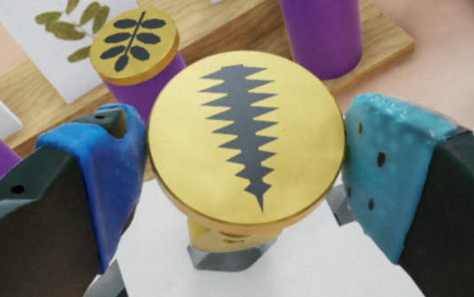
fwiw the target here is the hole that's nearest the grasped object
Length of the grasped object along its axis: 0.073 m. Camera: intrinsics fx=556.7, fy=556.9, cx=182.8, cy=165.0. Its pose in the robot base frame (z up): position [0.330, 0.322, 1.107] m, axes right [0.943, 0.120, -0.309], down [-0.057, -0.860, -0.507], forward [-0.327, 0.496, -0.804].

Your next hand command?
It's lined up and straight, so slide it straight in.
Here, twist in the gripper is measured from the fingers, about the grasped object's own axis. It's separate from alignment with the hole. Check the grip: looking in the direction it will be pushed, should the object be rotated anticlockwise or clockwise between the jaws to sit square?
It should be rotated clockwise between the jaws.
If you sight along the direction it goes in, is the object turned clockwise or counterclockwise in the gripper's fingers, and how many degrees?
Counterclockwise, 8 degrees
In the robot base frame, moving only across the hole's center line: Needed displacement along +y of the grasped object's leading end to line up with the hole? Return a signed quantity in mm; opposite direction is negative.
0.0
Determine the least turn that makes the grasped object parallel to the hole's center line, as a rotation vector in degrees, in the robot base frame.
[0, 1, 0]
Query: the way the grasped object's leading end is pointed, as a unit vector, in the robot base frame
[-0.28, 0.10, -0.96]
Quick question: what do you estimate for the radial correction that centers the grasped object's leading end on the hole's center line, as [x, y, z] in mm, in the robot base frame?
[0.0, 0.0, 0.0]
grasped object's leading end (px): [233, 239]
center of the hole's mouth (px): [232, 243]
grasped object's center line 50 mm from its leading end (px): [240, 176]
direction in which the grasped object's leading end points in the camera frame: [0.05, 0.42, 0.91]
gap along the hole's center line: 4.1 mm
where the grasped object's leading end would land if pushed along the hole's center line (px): [232, 243]
